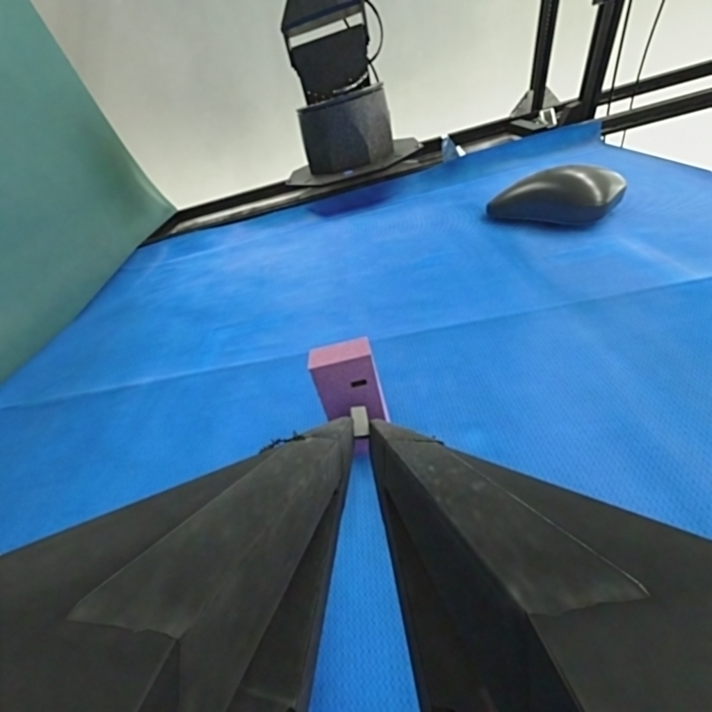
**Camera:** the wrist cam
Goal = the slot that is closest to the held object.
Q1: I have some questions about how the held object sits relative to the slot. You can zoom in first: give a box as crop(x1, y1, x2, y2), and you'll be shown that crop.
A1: crop(310, 360, 410, 460)
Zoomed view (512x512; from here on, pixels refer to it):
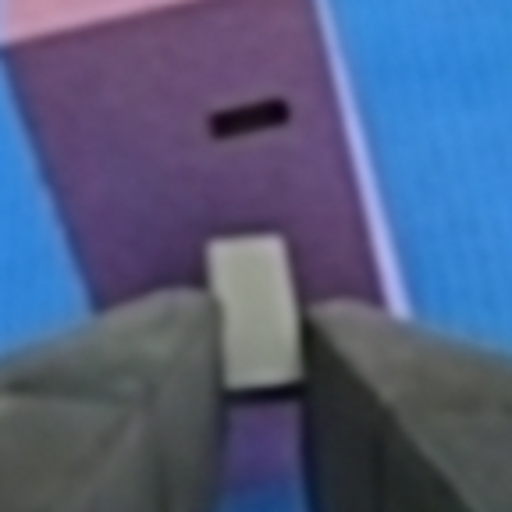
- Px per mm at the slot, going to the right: 14.5
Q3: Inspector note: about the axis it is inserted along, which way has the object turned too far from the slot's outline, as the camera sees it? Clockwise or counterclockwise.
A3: clockwise
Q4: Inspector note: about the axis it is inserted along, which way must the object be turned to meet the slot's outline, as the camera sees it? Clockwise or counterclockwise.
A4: counterclockwise
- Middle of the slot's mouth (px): [248, 119]
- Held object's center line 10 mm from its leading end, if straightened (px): [257, 357]
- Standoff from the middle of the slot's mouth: 8.2 mm
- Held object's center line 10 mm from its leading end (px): [260, 356]
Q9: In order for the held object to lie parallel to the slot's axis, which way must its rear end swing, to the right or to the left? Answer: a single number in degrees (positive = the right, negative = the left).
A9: -1
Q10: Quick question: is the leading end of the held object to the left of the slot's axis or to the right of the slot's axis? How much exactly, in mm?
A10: Left, 1.5 mm
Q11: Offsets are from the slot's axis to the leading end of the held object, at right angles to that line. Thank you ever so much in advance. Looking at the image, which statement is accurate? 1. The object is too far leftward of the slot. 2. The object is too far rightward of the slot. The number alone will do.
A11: 1
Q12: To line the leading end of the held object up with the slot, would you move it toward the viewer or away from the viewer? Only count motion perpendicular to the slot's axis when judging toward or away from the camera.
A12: Toward
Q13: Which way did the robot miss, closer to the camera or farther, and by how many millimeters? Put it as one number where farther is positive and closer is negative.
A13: +4.5 mm
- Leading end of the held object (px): [243, 249]
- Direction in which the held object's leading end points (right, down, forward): [-0.09, -0.49, 0.87]
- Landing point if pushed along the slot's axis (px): [233, 173]
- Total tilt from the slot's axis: 1 degree
